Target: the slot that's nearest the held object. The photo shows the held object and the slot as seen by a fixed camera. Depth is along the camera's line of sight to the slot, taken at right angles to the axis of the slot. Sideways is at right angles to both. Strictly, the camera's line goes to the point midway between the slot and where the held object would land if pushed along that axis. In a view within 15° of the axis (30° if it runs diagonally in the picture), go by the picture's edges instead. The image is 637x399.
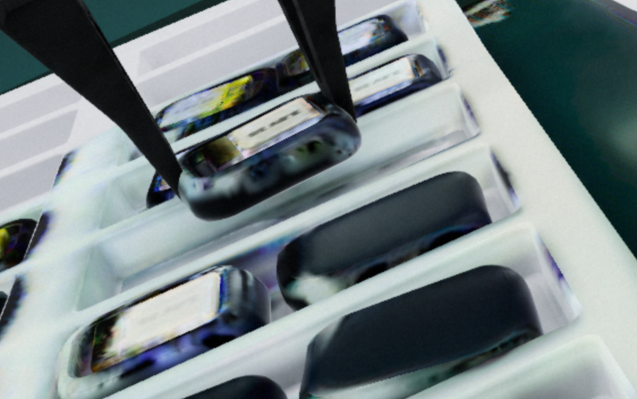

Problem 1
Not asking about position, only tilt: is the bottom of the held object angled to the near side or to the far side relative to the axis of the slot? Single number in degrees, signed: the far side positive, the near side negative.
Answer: -1
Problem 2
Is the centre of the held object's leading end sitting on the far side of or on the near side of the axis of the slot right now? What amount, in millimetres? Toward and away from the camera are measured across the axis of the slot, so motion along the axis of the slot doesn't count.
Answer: 4 mm to the far side
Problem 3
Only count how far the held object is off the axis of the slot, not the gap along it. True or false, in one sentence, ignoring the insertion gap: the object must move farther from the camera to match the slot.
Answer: False, it must not move farther from the camera.
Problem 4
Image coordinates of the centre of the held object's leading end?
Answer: (274, 174)
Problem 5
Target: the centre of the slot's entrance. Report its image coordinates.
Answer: (277, 190)
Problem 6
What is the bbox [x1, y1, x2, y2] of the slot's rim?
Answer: [73, 82, 484, 314]
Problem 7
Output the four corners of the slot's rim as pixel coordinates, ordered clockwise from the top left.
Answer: (87, 243), (453, 82), (484, 132), (73, 314)
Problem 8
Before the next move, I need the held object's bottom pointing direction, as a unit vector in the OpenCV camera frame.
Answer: [0.34, 0.86, 0.38]
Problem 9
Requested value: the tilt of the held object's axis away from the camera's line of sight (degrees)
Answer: 72
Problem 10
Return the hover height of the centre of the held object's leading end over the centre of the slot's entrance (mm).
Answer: 3
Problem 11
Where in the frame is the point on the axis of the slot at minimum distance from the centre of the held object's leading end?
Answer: (272, 180)
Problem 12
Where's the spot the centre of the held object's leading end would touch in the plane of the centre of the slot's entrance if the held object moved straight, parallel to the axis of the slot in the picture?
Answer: (279, 184)
